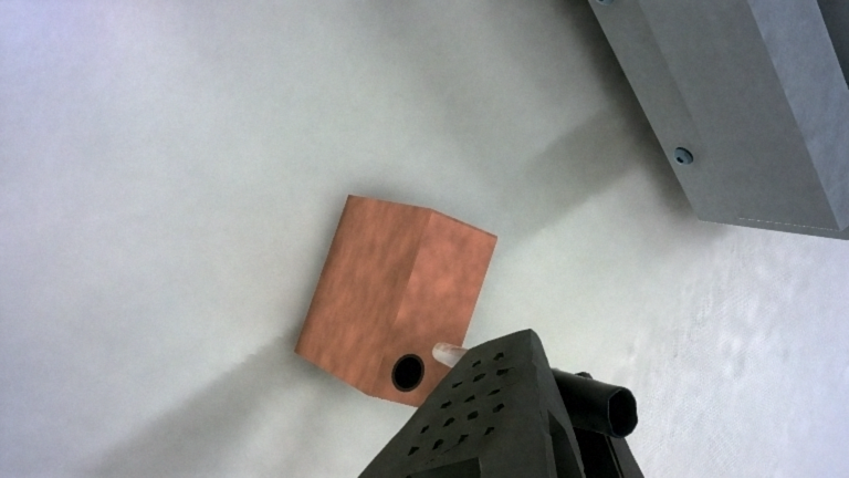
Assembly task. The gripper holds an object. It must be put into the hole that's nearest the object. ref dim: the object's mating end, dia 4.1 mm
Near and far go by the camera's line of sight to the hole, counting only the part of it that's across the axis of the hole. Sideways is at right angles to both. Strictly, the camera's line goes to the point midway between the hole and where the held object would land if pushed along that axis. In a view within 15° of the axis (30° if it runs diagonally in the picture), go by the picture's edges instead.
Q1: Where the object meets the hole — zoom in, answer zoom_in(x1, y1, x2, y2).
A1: zoom_in(380, 260, 540, 420)
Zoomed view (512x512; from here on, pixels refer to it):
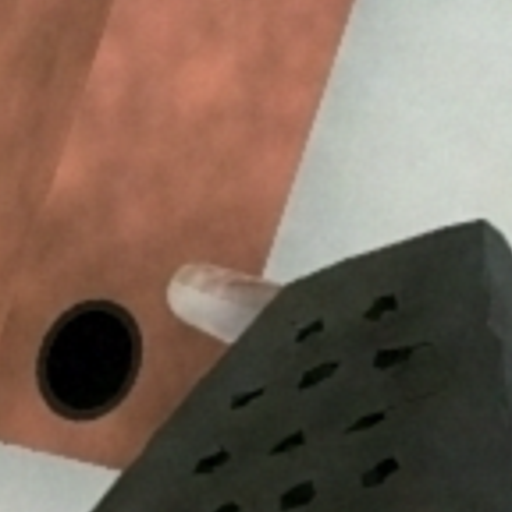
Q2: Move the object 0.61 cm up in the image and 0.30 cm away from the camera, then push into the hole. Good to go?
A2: Not yet. That move goes the wrong way. Swing the object's tail end 4.5° down in the image, pivoting on its leading end. Move the object 0.61 cm down in the image and 0.30 cm away from the camera. Then guide it straight in.
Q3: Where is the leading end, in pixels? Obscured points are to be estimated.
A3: (185, 290)
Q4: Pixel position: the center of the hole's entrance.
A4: (90, 360)
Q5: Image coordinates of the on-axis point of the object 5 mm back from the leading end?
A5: (238, 305)
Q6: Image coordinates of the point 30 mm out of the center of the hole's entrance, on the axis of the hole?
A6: (394, 511)
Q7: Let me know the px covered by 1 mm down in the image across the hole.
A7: 16.6
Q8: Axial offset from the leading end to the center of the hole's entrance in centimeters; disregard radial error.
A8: 0.98 cm
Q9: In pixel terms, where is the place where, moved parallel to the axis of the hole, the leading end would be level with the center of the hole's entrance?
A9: (95, 251)
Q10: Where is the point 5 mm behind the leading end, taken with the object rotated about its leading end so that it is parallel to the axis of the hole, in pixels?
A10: (234, 311)
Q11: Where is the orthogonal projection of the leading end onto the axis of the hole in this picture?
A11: (178, 404)
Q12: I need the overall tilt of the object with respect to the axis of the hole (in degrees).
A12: 4.7°
